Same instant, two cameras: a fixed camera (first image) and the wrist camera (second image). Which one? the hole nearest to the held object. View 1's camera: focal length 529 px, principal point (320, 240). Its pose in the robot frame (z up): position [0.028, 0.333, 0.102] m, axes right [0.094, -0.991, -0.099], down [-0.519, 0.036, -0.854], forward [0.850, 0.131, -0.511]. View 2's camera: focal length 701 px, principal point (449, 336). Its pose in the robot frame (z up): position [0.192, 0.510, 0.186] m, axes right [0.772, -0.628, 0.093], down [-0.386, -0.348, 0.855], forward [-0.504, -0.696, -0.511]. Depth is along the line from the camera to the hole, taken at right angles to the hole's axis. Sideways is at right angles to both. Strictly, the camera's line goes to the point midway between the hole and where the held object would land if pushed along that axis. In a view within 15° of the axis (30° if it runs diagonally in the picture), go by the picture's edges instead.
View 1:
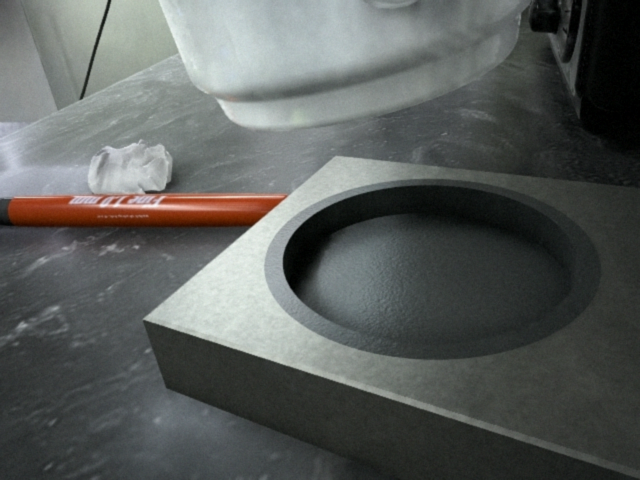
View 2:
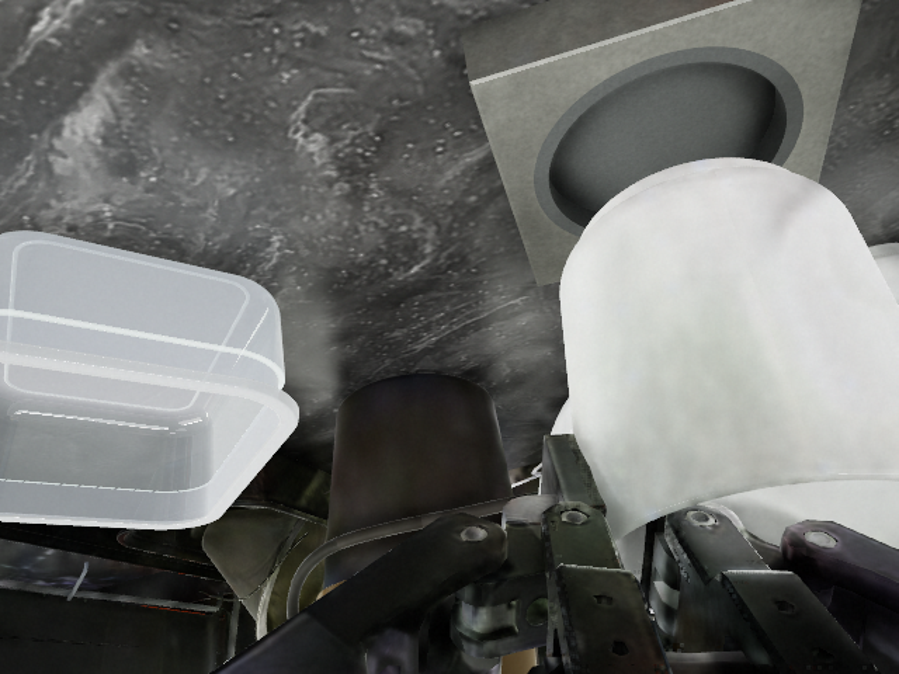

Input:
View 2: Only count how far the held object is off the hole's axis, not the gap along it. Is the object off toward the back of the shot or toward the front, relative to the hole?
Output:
Toward the front

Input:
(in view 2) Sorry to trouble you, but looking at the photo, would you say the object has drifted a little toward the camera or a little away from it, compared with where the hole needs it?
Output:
toward
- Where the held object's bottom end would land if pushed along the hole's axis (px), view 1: (374, 243)
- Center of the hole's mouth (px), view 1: (422, 246)
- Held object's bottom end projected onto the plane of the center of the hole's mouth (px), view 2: (653, 135)
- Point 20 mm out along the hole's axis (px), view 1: (422, 179)
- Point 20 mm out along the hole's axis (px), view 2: (680, 206)
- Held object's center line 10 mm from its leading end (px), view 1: (355, 32)
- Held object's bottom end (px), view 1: (365, 76)

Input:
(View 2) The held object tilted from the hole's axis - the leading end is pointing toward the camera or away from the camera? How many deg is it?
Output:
Away, 9°

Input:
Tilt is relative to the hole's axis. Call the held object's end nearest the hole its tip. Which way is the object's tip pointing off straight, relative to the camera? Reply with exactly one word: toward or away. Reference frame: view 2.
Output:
away
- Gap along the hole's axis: 46.1 mm
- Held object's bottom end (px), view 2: (692, 251)
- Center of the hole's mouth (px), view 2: (664, 160)

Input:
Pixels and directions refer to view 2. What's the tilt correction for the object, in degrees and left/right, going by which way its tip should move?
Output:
2° left

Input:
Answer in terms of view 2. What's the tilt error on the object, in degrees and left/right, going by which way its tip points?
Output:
2° right
